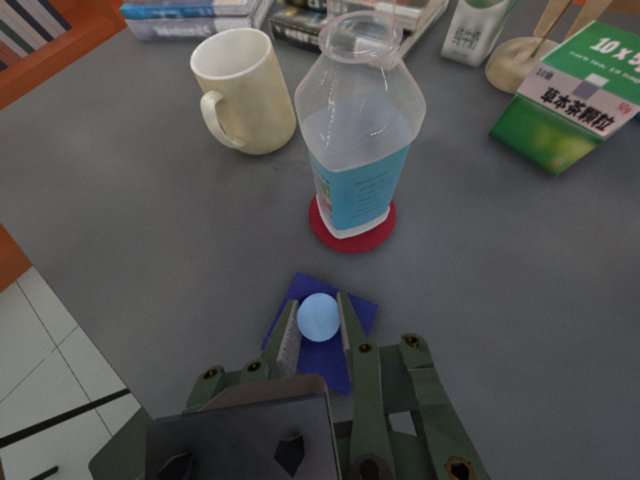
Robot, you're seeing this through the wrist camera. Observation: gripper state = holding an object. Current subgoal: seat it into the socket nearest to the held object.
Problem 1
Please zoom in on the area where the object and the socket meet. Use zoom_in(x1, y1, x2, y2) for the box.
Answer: zoom_in(270, 250, 370, 350)
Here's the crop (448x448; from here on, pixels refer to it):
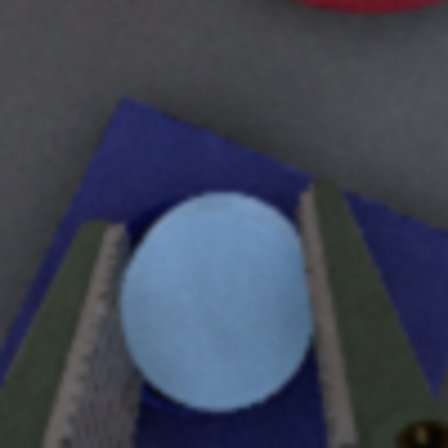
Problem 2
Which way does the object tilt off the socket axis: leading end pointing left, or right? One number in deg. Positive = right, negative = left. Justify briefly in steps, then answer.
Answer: Leading end at (224, 284)
10 mm back along its center line: (220, 297)
If it were straight, that would be at (217, 280)
The difference has a component of 2.3 px right
At about 6.01 px/mm, that's 2.3 / 6.01 = 0.4 mm
Its back end leans asin(0.4 / 10) = 2° that way, so its leading end points left
Answer: -2
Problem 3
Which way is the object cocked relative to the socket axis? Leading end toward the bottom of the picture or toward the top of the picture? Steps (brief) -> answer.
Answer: Leading end at (224, 284)
10 mm back along its center line: (220, 297)
If it were straight, that would be at (217, 280)
The difference has a component of 16.5 px toward the bottom of the picture
At about 6.38 px/mm, that's 16.5 / 6.38 = 2.6 mm
Its back end leans asin(2.6 / 10) = 15° that way, so its leading end points toward the top of the picture
Answer: Up
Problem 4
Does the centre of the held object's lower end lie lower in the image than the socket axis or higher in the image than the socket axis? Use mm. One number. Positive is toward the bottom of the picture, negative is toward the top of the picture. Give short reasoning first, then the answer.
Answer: Leading end at (224, 284), socket at (192, 300)
Gap along the axis ≈ 6.7 mm
Pushed straight in, it lands at (228, 286)
Its miss has a component of 14.0 px toward the top of the picture
Scale that way ≈ 5.83 px/mm
Offset = 14.0 / 5.83 = 2.4 mm
Answer: -2.4
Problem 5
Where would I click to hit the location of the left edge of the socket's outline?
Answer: (92, 301)
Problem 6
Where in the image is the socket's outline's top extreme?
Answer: (194, 196)
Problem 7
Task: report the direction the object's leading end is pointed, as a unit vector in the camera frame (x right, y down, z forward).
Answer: [0.07, 0.12, 0.99]
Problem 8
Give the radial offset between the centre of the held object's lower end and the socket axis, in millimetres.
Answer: 6.9
